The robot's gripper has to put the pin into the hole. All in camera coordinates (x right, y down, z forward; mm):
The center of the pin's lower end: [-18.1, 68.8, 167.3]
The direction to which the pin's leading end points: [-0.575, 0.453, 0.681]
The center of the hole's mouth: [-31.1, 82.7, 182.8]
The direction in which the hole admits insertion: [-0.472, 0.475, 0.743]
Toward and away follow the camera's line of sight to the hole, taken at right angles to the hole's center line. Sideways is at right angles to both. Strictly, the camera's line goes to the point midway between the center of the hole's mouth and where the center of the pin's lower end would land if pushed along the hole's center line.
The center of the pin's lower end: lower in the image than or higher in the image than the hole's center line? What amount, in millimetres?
Higher, 2 mm
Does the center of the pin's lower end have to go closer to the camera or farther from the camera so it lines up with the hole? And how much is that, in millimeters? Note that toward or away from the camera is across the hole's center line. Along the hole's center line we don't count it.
Closer, 3 mm
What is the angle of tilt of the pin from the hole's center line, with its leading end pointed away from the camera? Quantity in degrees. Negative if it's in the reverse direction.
-7
